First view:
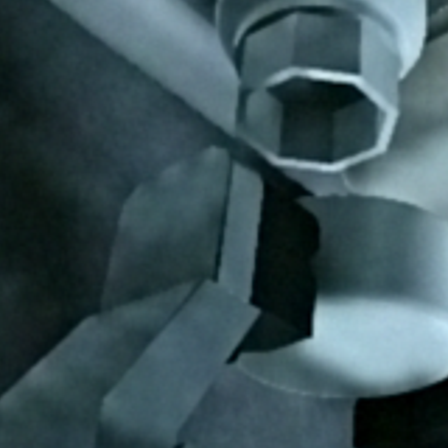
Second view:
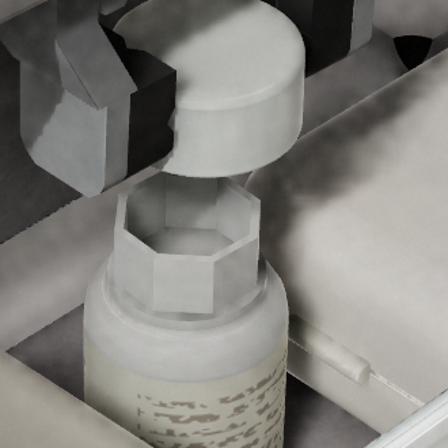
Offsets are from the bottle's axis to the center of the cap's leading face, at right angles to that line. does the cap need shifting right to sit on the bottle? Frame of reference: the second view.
no
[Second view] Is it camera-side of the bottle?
Yes.
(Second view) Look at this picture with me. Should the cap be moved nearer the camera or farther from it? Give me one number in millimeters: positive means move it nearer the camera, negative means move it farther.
-5.2 mm
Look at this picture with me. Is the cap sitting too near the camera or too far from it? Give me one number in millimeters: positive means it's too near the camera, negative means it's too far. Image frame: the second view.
+5.2 mm
